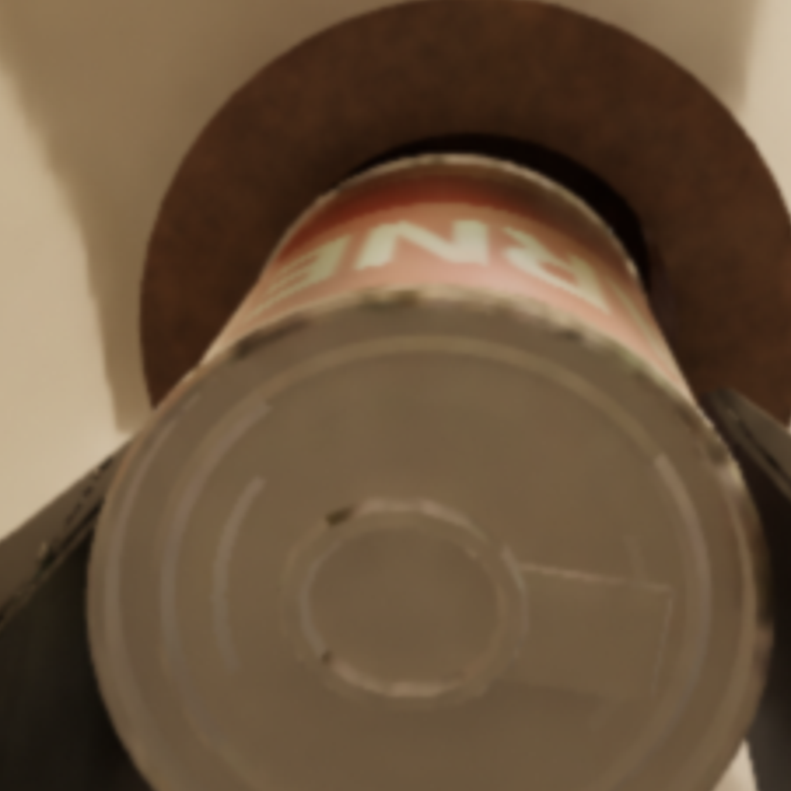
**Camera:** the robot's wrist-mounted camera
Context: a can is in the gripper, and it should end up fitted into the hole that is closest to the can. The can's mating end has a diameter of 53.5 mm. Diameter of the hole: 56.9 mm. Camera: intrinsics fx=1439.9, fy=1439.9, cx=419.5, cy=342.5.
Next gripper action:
Move the can 2.6 mm right. Then push it straight in.
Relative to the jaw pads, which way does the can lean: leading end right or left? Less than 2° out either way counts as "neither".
neither
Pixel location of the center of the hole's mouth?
(470, 340)
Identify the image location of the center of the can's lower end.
(449, 357)
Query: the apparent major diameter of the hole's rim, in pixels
413
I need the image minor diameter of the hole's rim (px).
398
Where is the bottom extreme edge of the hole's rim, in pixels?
(468, 533)
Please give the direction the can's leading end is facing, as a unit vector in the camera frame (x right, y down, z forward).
[0.04, -0.25, 0.97]
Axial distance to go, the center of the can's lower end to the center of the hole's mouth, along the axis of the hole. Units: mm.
Unclear when looking along the axis: roughly 5 to 26 mm. A look from the side would settle it.
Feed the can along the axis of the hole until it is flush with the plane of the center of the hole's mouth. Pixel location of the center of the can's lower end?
(451, 339)
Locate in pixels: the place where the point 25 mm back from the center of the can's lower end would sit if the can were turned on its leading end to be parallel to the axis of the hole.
(442, 412)
